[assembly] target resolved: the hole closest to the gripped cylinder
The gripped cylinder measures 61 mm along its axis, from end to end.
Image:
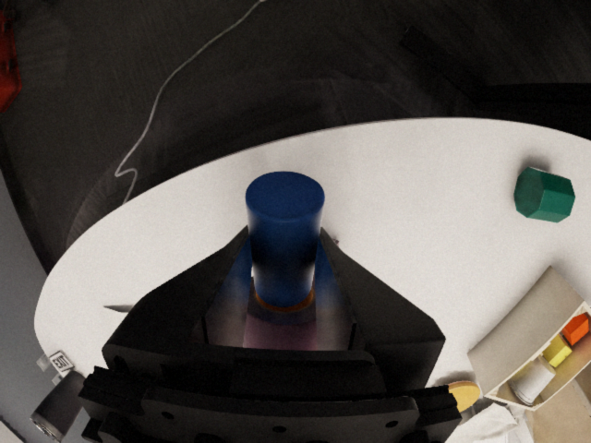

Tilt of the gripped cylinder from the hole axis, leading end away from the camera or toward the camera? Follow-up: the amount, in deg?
away, 22°
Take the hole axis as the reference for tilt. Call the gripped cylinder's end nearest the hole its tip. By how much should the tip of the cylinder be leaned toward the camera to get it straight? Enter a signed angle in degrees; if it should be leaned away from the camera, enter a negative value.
22°
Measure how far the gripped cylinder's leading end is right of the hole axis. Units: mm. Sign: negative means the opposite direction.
-1
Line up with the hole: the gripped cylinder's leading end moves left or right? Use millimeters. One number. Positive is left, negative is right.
-1
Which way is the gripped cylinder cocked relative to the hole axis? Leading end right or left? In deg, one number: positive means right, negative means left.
1
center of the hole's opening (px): (284, 293)
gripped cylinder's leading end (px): (283, 283)
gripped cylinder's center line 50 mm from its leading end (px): (285, 214)
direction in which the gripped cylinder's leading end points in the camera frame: [-0.05, 0.71, 0.70]
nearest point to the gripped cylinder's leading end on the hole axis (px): (285, 281)
